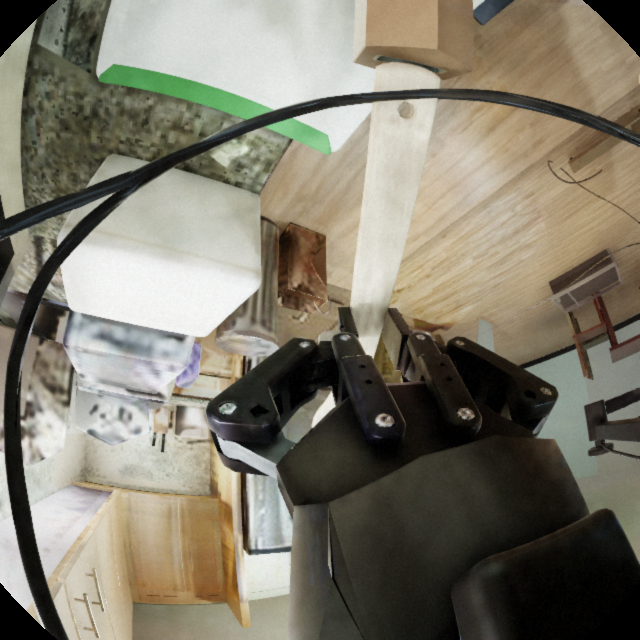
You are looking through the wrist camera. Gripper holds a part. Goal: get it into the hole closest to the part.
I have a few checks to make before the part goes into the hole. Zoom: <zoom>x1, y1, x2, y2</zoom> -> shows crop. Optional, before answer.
<zoom>300, 40, 570, 310</zoom>
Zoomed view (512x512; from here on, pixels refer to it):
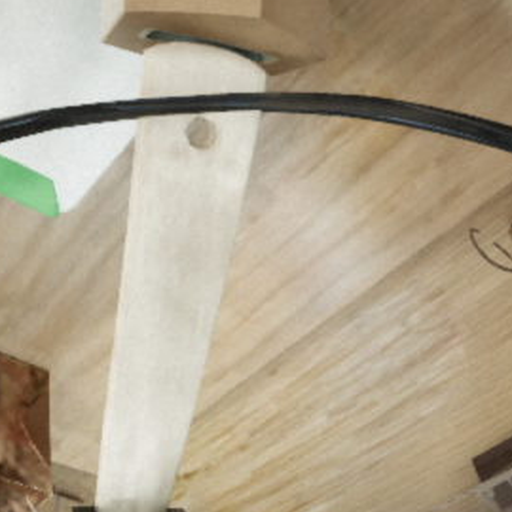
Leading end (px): (209, 46)
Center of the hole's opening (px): (210, 45)
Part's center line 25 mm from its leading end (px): (197, 149)
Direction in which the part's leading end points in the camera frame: [0.05, -0.74, -0.67]
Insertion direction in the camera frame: [0.04, -0.82, -0.57]
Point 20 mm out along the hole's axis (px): (205, 124)
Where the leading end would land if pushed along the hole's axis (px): (209, 38)
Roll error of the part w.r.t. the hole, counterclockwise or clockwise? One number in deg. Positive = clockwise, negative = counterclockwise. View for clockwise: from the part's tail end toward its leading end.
0.4
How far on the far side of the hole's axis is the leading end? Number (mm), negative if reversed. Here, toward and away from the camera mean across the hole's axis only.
-5.7
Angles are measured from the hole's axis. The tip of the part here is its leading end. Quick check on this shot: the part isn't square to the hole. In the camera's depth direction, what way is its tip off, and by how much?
Toward the camera, 7.1°
